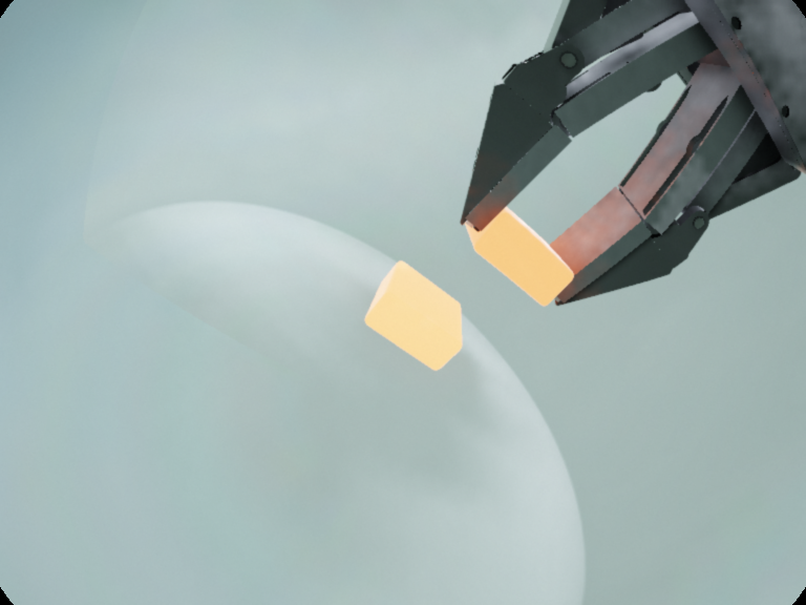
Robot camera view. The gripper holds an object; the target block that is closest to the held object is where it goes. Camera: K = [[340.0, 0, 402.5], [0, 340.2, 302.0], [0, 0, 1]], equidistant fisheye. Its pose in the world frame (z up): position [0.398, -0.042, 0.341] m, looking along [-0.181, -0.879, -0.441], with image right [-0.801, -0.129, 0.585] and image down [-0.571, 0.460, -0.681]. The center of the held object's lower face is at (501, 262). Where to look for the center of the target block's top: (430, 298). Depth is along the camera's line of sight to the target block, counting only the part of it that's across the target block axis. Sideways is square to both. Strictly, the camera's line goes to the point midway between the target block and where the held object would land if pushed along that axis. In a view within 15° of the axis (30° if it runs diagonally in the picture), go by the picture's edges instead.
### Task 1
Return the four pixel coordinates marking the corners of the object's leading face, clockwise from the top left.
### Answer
(461, 221), (522, 270), (545, 310), (471, 250)
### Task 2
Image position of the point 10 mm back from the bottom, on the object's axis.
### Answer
(521, 239)
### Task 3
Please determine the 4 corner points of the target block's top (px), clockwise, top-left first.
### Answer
(400, 257), (462, 303), (464, 347), (387, 292)
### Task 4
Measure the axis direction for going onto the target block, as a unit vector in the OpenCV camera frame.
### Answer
[-0.58, 0.68, 0.44]
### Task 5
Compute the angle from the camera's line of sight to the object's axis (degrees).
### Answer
81
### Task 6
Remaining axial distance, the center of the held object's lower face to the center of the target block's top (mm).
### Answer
25.9 mm
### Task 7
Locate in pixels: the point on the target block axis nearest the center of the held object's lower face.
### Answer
(479, 243)
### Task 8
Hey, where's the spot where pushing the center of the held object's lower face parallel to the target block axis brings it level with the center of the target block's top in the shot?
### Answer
(451, 314)
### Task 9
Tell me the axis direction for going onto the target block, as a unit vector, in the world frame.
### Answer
[0.00, 0.00, -1.00]
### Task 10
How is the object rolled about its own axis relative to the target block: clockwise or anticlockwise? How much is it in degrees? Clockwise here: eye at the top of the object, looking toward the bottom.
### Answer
4° anticlockwise
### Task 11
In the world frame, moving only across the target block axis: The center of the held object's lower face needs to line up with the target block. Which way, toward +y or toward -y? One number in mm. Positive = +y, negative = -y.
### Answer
-0.1
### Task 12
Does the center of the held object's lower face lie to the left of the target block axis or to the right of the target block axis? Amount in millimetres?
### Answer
9.3 mm right
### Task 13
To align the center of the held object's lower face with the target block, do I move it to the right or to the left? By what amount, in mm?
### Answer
9.3 mm left
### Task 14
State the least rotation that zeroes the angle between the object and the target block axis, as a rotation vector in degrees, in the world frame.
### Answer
[-1, 0, 0]
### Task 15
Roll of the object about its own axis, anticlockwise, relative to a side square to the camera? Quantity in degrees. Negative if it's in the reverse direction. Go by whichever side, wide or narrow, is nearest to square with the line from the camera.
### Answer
23
